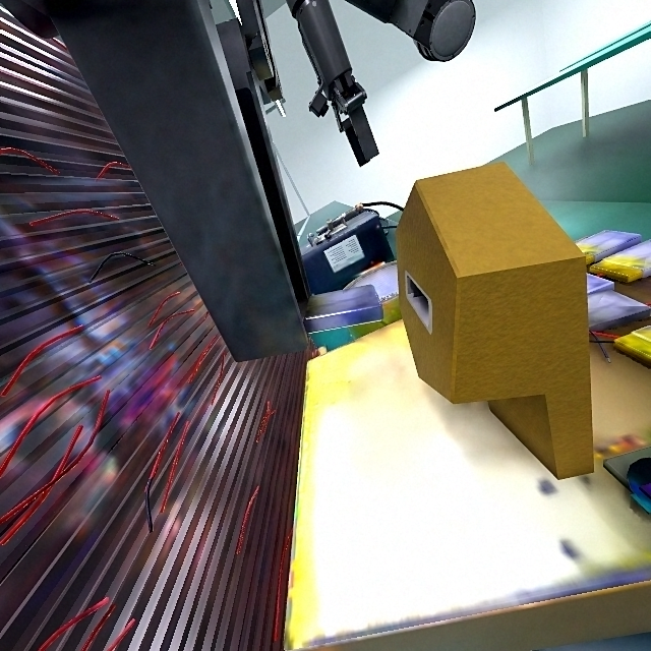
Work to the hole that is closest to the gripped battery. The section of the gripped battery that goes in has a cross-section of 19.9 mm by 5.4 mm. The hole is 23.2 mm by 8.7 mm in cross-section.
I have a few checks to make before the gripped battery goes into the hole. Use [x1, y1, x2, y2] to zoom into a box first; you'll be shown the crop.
[160, 130, 460, 430]
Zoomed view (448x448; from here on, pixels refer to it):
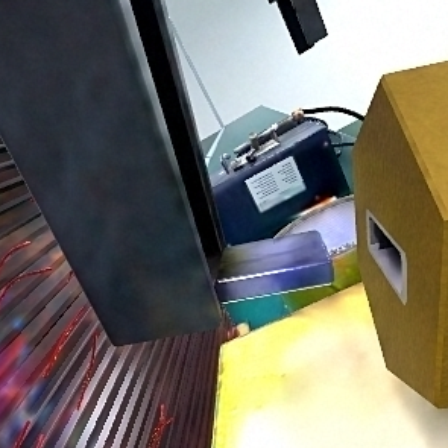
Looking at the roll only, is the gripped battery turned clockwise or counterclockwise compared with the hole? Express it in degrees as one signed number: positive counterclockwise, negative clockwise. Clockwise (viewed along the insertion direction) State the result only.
+2
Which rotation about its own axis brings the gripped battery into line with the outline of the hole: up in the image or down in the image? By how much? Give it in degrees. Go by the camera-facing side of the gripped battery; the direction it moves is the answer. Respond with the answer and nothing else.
down, 2°
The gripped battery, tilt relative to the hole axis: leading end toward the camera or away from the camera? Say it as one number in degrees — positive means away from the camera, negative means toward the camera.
0
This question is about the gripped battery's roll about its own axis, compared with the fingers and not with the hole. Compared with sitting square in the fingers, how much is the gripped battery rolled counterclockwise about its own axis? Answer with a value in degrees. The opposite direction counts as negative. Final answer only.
+2
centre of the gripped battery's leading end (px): (326, 253)
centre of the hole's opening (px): (383, 251)
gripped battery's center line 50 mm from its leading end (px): (108, 294)
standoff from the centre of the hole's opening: 12 mm
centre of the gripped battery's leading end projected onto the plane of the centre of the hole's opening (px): (383, 244)
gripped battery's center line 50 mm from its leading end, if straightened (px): (106, 289)
